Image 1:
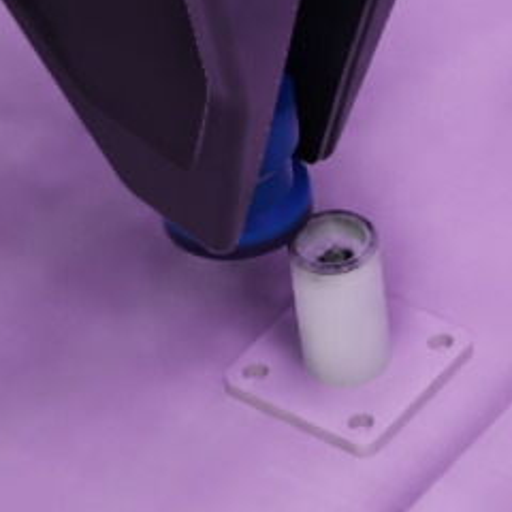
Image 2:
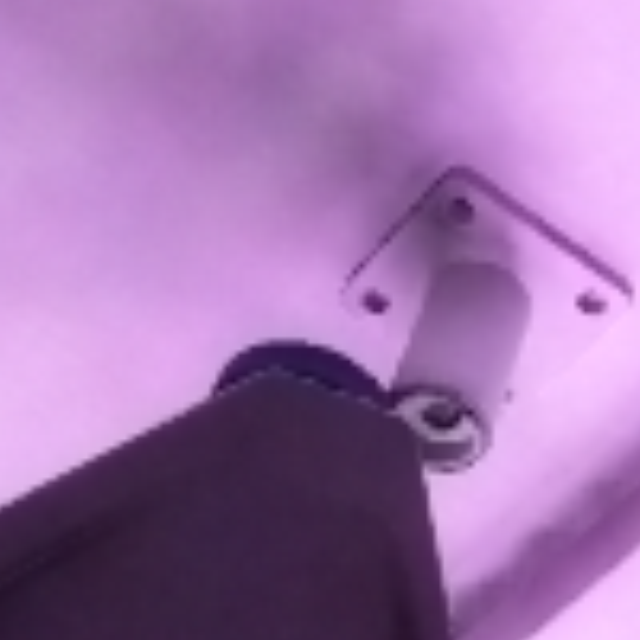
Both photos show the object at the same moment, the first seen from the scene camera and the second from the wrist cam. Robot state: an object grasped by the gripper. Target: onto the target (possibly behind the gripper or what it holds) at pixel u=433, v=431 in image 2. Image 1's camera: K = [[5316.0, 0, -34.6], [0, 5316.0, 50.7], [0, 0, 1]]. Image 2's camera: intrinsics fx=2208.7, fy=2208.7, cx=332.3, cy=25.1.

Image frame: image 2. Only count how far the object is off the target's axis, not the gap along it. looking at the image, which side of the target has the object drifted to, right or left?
left
